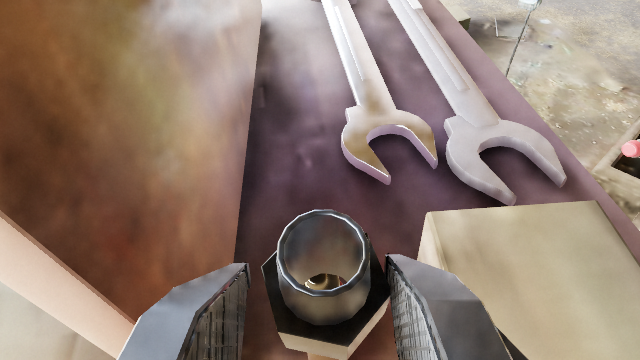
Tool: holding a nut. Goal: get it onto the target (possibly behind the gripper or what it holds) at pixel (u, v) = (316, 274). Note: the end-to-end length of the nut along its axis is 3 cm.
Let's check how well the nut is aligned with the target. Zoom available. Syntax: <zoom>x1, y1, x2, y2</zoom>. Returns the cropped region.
<zoom>220, 100, 480, 360</zoom>
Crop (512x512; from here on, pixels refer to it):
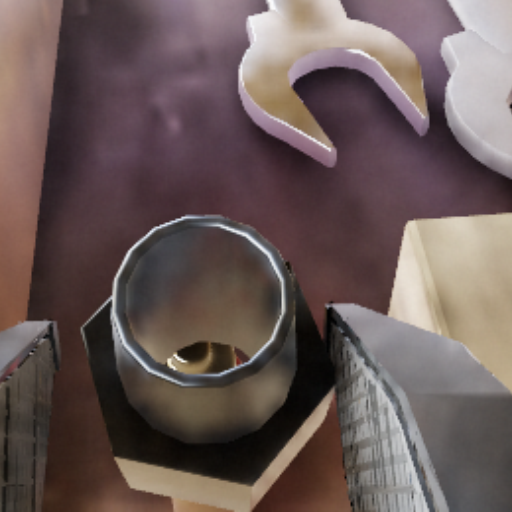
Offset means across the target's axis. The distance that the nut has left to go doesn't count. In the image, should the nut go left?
Yes
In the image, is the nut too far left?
No
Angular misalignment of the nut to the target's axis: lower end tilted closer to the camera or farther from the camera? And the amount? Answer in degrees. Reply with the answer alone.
Farther, 12.6°
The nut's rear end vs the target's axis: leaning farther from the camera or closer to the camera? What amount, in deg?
Closer, 12.6°
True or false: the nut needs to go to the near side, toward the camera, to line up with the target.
False
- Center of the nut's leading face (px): (209, 398)
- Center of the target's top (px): (189, 343)
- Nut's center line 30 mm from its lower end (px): (202, 295)
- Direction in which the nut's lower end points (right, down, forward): [0.03, 0.52, 0.85]
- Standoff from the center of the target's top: 2.9 mm
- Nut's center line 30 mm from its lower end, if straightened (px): (195, 226)
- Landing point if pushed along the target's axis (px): (210, 411)
